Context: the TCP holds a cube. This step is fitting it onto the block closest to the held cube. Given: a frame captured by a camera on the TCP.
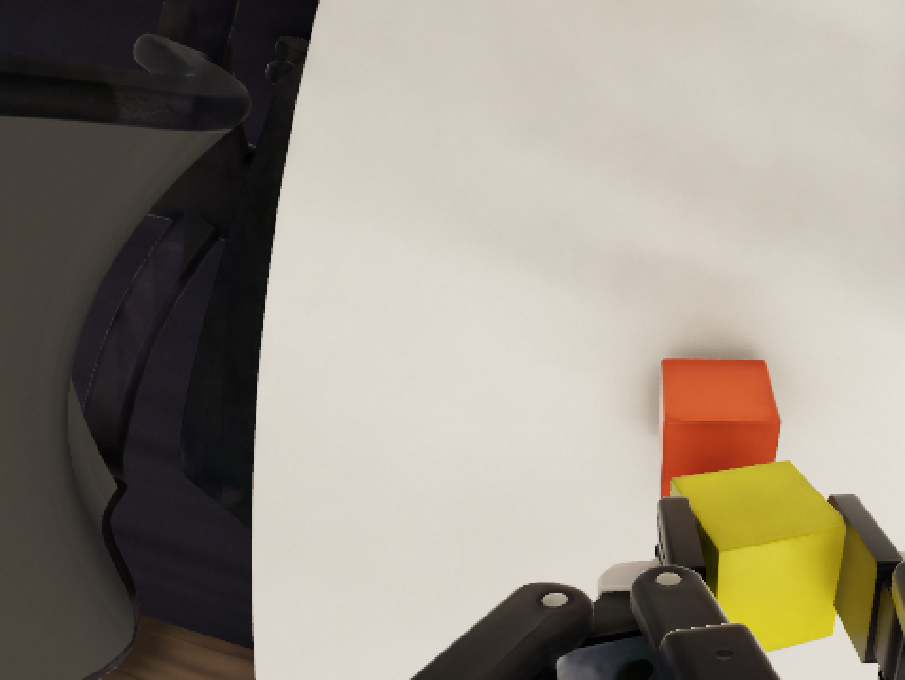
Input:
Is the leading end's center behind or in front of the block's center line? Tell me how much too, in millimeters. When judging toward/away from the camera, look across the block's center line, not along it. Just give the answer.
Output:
Behind, 0.1 mm
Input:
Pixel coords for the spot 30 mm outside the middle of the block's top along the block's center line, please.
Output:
(731, 548)
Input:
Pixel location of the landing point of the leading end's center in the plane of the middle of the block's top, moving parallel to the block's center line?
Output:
(720, 467)
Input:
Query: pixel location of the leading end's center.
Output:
(728, 523)
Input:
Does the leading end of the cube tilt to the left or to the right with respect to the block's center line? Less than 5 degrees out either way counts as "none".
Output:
Left
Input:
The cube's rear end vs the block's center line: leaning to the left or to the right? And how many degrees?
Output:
Right, 17 degrees
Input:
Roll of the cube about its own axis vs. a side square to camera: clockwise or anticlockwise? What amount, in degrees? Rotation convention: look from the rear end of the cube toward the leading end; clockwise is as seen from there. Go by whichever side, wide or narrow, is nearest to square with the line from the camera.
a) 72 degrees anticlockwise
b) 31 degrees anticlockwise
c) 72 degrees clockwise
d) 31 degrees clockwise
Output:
d
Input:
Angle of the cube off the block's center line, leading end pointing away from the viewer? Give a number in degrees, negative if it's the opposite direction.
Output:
+7
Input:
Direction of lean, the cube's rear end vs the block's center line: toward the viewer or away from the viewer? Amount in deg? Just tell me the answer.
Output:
Toward, 7 degrees
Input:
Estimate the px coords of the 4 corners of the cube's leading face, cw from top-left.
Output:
(670, 477), (789, 459), (778, 563), (668, 585)
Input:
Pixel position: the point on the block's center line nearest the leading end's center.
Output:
(727, 523)
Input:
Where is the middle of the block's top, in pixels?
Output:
(719, 467)
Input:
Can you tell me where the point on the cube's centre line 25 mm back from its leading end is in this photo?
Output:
(771, 585)
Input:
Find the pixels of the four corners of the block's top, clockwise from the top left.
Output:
(663, 419), (783, 420), (769, 509), (660, 510)
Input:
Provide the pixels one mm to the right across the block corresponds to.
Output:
3.9
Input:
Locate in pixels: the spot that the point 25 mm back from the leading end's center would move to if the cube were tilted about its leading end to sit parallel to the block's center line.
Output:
(740, 602)
